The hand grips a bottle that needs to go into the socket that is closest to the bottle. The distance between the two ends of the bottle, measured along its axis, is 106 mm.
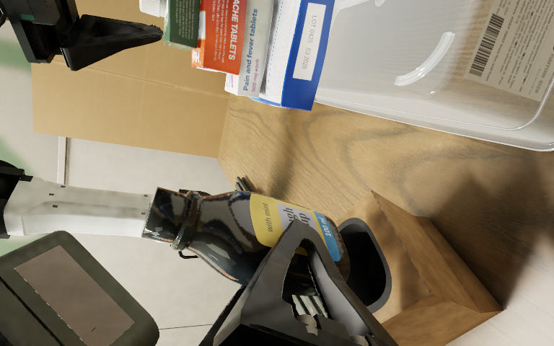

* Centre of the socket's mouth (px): [356, 261]
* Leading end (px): [329, 253]
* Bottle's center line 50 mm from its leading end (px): [256, 236]
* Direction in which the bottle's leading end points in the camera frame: [0.86, 0.30, 0.42]
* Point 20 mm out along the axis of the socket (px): [335, 253]
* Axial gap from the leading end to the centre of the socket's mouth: 27.1 mm
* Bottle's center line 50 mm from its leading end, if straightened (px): [263, 227]
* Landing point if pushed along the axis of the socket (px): [358, 265]
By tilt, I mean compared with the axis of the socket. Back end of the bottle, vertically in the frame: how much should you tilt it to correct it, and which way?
7°, up
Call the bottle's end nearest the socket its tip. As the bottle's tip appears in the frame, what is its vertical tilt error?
Tip tilted up
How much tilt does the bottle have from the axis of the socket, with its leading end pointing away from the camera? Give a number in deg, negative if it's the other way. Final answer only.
-5
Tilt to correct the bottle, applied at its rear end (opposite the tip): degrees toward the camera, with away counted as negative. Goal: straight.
5°
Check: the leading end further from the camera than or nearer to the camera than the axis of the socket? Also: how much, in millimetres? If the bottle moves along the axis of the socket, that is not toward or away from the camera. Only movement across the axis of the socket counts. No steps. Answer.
Nearer, 2.6 mm
